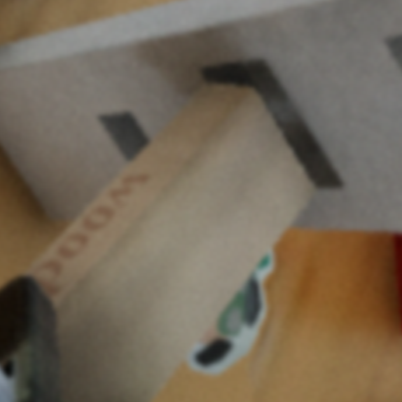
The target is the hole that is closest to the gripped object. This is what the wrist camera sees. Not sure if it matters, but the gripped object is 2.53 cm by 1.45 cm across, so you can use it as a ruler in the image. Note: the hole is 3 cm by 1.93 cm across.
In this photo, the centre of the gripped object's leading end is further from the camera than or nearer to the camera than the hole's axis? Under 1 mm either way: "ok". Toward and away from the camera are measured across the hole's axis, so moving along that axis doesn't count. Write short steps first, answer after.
Leading end at (261, 135), hole at (269, 126)
Gap along the axis ≈ 2.9 mm
Pushed straight in, it lands at (269, 125)
Its miss has a component of 0.1 px nearer to the camera
Scale that way ≈ 2.92 px/mm
Offset = 0.1 / 2.92 = 0.0 mm
Final answer: ok
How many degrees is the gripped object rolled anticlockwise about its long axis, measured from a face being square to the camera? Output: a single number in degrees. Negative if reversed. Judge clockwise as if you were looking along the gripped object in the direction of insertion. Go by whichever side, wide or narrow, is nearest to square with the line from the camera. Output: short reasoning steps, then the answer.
Across its leading end, its midline runs from (230, 83) to (291, 185)
Square to the camera, that would run from (212, 89) to (312, 182)
So it's rolled about 34° clockwise
Final answer: -34
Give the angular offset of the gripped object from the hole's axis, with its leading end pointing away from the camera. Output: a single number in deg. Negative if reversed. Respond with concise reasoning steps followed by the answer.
If it were straight, the gripped object would be seen about 56° from end-on
It's seen about 63° from end-on
Its rear end leans 63 - 56 = 7° further from the camera, so its leading end points nearer to the camera
Final answer: -7
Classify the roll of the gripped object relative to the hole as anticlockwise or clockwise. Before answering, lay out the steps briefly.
Across its leading end, its midline runs from (230, 83) to (291, 185)
Matched to the hole, that would run from (225, 83) to (296, 186)
So it's rolled about 6° clockwise
Final answer: Clockwise
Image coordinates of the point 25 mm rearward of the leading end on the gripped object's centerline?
(178, 230)
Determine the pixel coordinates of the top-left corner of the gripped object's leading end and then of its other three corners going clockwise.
(206, 80), (255, 86), (318, 191), (266, 179)
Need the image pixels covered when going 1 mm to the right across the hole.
5.3
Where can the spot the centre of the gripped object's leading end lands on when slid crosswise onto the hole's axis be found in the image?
(261, 135)
